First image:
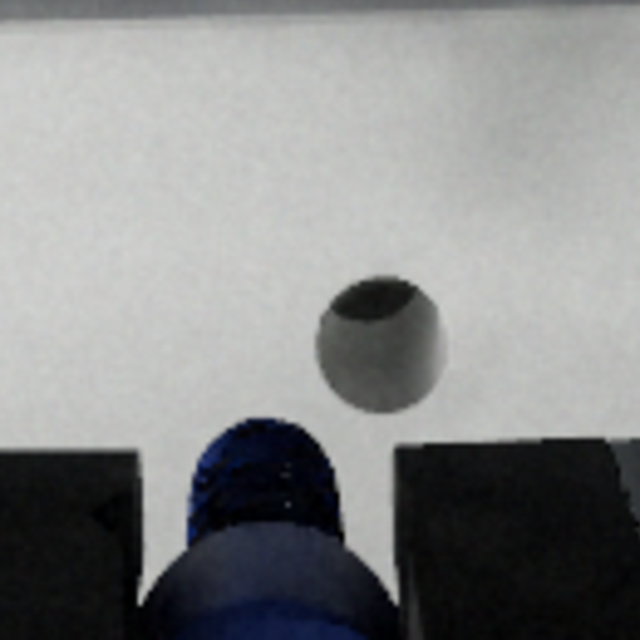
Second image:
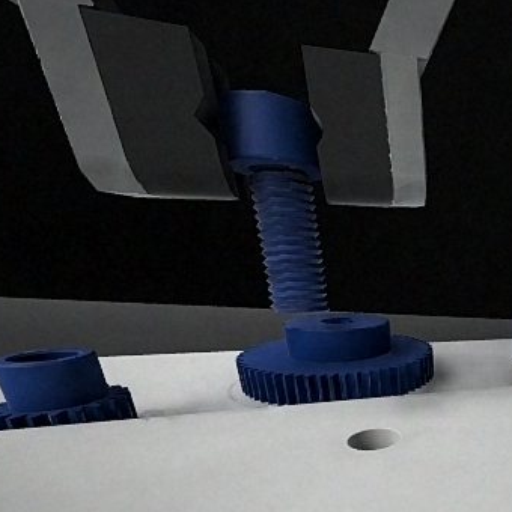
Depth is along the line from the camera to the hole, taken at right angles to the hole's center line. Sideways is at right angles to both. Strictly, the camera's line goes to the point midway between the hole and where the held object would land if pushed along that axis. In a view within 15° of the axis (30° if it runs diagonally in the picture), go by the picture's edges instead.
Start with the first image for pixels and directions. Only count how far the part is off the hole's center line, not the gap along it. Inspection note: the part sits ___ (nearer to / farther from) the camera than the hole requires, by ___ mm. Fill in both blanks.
Nearer to, 3.2 mm
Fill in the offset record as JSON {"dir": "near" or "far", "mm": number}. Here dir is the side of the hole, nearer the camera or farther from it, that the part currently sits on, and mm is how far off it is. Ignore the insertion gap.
{"dir": "near", "mm": 3.2}
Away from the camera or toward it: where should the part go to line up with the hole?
Away from it
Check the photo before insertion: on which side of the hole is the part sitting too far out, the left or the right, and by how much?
The left, 8.5 mm
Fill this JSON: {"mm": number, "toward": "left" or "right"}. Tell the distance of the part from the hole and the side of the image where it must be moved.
{"mm": 8.5, "toward": "right"}
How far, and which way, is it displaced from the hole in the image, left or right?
8.5 mm left
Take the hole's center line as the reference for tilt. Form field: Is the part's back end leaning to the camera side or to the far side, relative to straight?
The back end leans 7° to the camera side.
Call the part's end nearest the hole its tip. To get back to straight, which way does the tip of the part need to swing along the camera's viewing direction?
Toward the camera
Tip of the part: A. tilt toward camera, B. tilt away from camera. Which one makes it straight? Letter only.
A
